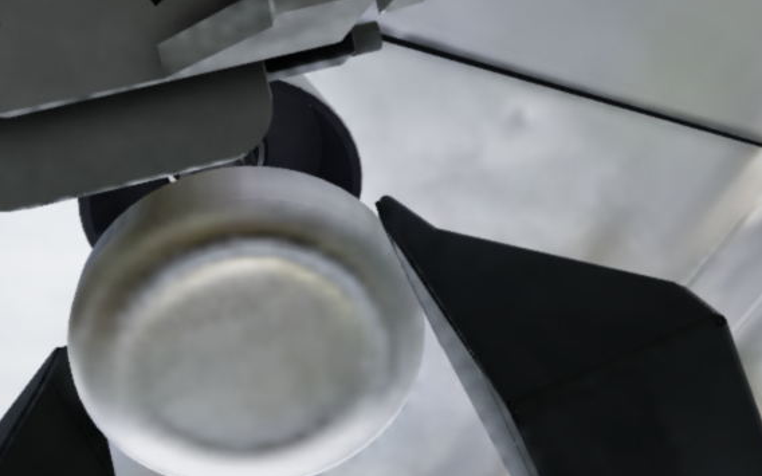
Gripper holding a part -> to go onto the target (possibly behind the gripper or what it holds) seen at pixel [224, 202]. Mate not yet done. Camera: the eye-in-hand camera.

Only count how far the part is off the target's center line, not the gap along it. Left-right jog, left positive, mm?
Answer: -1.3 mm
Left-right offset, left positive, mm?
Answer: 1.3 mm
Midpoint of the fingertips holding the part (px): [251, 333]
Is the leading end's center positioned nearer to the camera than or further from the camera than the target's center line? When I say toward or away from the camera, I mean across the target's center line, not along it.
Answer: Further
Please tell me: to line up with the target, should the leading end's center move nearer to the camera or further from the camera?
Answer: Nearer
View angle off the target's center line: 36°
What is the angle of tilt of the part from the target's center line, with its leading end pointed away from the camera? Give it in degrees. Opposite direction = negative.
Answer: 11
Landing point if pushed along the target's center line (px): [223, 222]
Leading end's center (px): [247, 321]
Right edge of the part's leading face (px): [413, 288]
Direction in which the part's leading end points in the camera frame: [-0.09, -0.47, 0.88]
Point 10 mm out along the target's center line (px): [231, 229]
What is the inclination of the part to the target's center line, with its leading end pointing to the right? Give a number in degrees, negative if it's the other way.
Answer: 4
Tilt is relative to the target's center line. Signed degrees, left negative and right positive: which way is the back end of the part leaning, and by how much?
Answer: -4°
